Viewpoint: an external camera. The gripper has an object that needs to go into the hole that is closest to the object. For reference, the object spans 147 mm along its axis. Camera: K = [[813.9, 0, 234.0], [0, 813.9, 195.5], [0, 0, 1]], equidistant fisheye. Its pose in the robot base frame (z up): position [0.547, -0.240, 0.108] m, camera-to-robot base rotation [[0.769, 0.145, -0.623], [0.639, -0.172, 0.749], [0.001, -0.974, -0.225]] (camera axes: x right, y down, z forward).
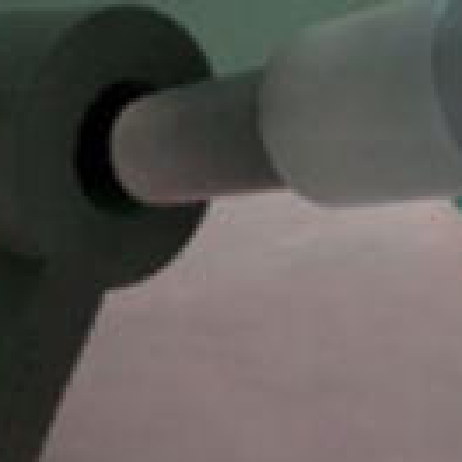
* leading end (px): (145, 152)
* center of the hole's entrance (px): (130, 148)
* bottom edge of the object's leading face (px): (144, 205)
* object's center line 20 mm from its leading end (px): (306, 124)
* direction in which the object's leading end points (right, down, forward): [-0.74, 0.08, 0.67]
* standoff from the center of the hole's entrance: 3 mm
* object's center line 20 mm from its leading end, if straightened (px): (312, 178)
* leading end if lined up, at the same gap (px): (152, 152)
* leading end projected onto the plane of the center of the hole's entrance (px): (122, 148)
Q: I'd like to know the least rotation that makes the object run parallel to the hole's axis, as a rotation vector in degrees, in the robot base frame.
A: [0, 13, 1]
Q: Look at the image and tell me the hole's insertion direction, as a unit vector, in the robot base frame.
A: [-1.00, 0.00, 0.00]
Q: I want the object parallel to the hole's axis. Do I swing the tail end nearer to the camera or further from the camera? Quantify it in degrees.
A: 4.1° further
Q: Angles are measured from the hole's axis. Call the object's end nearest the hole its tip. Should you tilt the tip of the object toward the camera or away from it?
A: toward
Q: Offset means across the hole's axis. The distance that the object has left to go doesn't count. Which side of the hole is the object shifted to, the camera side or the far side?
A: The camera side, 1 mm.
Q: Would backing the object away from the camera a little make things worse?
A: No
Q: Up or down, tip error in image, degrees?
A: Down 12.5°
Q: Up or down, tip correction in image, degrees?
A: Up 12.5°
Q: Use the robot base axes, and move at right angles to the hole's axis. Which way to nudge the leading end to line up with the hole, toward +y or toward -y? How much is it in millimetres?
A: 1 mm +y
